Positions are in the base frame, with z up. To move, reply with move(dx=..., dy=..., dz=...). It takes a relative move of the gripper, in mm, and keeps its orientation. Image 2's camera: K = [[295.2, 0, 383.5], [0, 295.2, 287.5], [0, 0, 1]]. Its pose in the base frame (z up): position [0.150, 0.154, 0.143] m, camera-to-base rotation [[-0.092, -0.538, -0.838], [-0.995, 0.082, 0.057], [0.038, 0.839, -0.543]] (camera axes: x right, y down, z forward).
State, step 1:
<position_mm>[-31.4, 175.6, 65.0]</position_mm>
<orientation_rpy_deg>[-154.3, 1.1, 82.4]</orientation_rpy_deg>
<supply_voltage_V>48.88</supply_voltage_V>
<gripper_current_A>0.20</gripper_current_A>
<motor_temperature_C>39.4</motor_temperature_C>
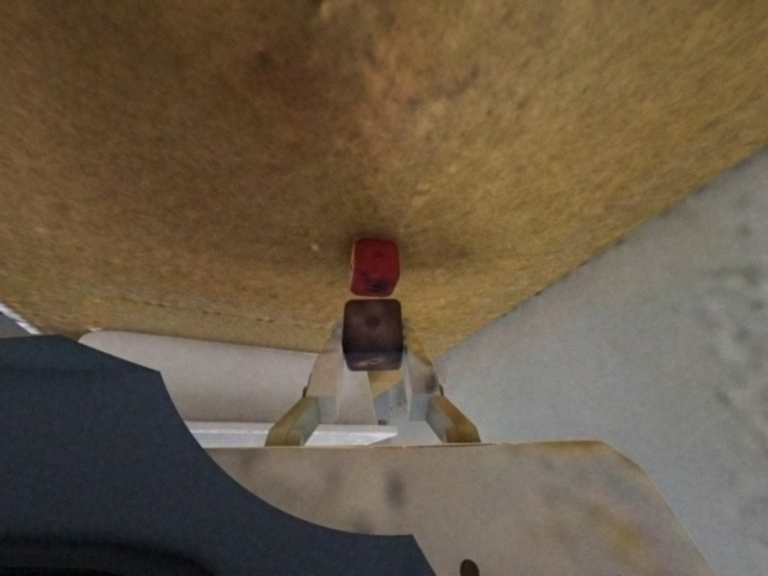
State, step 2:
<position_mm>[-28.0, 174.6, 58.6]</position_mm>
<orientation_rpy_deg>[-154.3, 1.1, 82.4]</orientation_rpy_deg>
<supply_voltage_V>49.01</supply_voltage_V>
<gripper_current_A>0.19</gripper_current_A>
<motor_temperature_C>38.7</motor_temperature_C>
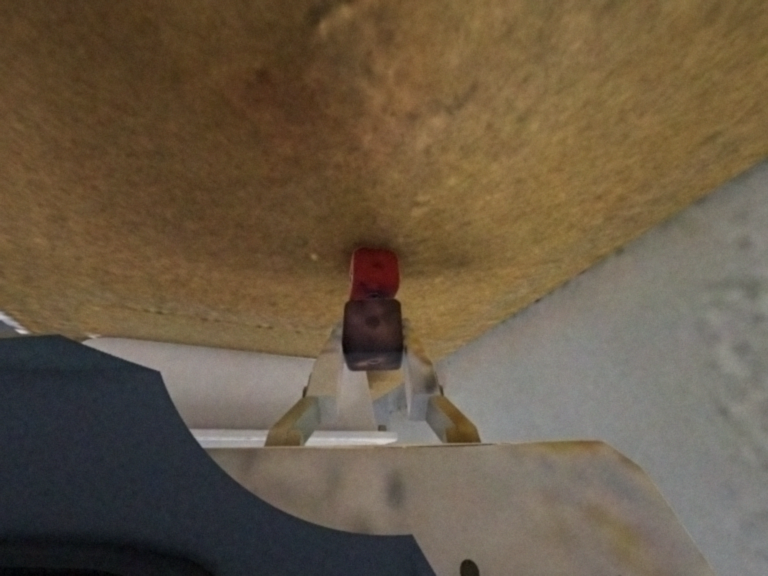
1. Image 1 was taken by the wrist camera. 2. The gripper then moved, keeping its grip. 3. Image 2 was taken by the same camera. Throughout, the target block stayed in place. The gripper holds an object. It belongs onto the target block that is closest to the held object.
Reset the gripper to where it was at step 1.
move(dx=-3.4, dy=1.0, dz=6.4)

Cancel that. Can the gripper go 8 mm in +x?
move(dx=8.0, dy=0.0, dz=0.0)
